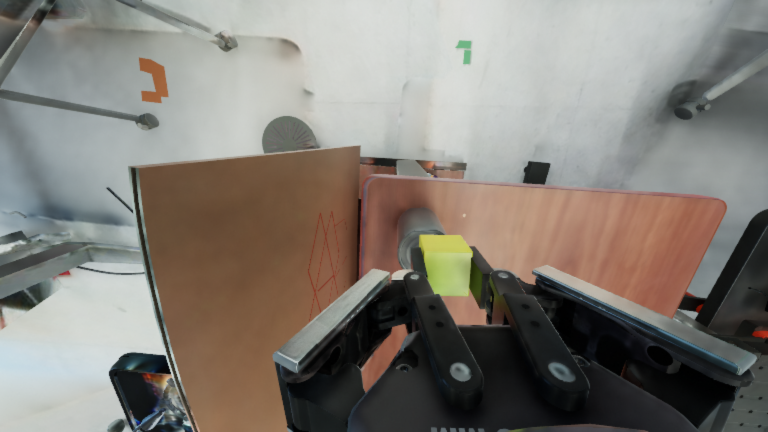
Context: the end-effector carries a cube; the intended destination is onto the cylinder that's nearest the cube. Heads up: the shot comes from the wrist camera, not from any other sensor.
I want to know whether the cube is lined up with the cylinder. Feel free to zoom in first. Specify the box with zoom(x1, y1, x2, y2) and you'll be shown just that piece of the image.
zoom(370, 170, 520, 320)
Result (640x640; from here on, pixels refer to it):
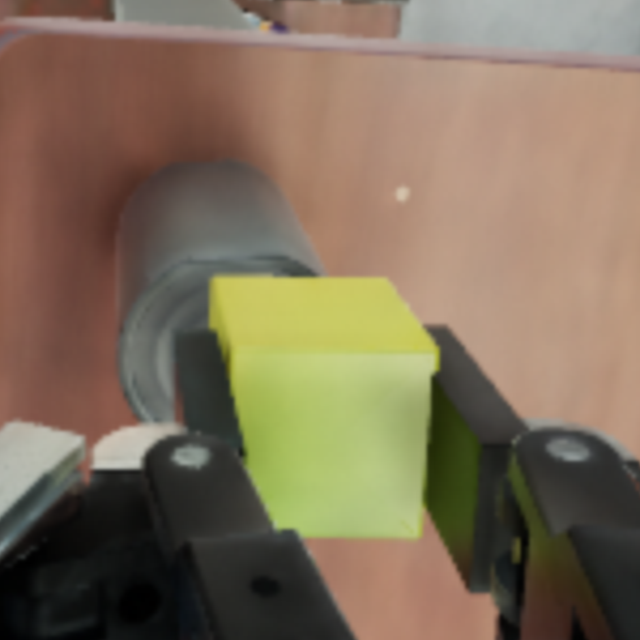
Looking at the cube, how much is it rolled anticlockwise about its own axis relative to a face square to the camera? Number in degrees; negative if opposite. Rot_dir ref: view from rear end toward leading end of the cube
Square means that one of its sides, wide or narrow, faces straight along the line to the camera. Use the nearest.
-23
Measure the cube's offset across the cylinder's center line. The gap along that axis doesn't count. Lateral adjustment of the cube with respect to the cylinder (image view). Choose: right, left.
Left
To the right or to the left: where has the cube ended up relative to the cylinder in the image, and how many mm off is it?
To the right, 9 mm
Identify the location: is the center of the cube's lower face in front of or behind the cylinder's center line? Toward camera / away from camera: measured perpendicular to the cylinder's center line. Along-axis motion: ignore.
In front
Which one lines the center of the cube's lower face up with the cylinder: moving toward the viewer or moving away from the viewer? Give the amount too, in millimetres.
4 mm away
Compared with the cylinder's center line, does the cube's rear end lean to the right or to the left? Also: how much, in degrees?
1° right
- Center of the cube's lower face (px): [293, 360]
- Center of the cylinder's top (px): [235, 359]
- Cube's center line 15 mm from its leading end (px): [310, 401]
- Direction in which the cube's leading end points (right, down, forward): [0.04, -0.27, 0.96]
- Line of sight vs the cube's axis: 26°
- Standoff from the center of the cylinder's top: 14 mm
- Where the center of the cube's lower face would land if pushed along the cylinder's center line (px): [281, 326]
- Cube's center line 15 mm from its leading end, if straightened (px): [309, 404]
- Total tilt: 2°
